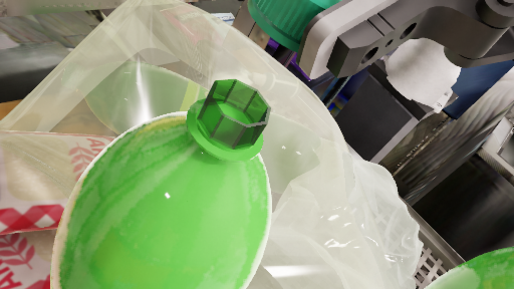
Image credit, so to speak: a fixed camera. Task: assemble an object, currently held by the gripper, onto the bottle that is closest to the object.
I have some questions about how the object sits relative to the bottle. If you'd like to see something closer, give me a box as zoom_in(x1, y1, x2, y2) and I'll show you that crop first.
zoom_in(180, 0, 390, 210)
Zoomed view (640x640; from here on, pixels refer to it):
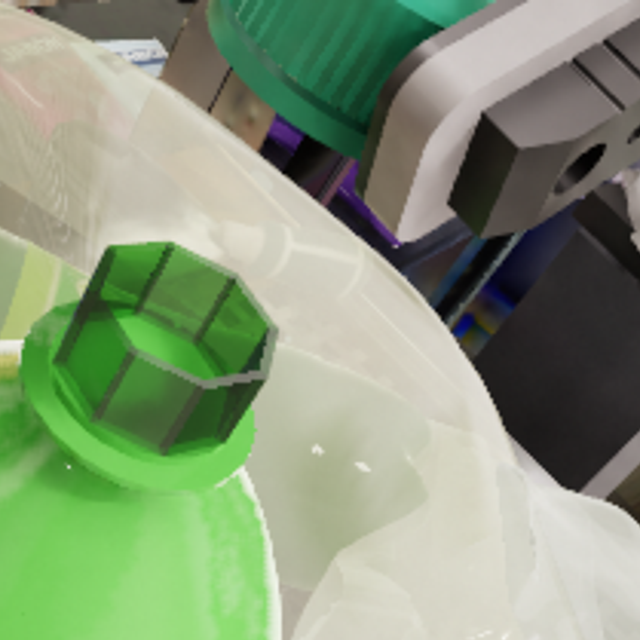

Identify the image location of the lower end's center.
(335, 75)

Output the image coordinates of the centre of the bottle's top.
(187, 310)

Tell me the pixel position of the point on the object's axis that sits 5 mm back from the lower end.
(360, 37)

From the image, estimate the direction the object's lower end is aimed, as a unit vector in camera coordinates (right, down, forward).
[-0.47, 0.63, 0.62]

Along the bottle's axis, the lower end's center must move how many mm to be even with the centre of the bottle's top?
35 mm

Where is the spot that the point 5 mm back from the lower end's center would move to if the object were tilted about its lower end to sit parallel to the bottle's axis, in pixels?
(358, 37)

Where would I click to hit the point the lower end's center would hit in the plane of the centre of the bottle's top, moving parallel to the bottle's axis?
(201, 304)

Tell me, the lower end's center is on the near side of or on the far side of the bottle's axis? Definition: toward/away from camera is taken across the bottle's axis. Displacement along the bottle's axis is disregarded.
far side

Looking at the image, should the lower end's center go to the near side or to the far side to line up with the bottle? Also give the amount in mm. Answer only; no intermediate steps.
3 mm to the near side

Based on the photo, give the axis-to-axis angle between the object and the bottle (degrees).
3
